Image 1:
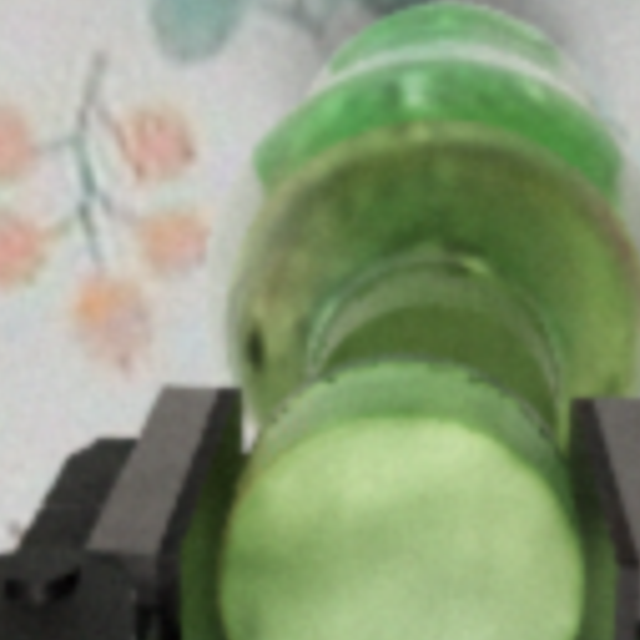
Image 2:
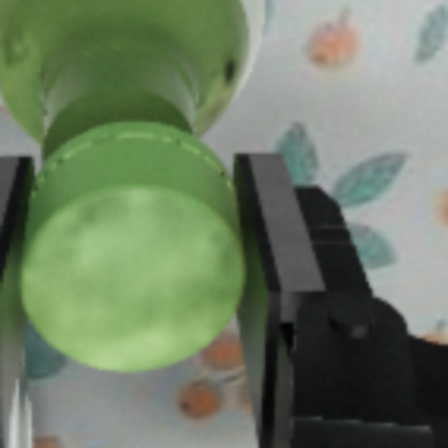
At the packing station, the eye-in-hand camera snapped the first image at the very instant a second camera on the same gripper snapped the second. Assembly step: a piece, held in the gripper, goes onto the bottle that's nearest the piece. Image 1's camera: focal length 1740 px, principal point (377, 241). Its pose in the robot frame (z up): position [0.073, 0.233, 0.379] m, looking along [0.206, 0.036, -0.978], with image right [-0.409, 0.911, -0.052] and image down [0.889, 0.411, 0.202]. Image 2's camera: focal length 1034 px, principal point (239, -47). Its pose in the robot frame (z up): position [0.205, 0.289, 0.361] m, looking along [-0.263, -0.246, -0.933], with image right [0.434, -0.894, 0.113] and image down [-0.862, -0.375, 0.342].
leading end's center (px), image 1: (405, 516)
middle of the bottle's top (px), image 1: (430, 427)
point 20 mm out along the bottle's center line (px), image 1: (425, 496)
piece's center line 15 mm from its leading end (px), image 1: (400, 582)
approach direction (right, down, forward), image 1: [0.05, -0.20, 0.98]
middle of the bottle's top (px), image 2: (120, 155)
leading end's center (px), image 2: (133, 211)
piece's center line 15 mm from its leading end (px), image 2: (133, 276)
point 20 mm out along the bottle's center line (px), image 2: (120, 226)
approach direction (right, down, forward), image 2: [-0.11, -0.34, 0.93]
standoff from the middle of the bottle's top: 19.4 mm
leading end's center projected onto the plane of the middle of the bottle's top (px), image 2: (131, 143)
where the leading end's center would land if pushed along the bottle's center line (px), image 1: (412, 447)
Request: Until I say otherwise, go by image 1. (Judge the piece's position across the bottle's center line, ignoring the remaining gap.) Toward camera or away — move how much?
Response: 2.3 mm toward the camera.
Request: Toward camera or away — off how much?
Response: 2.3 mm away from the camera.
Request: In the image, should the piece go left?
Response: No
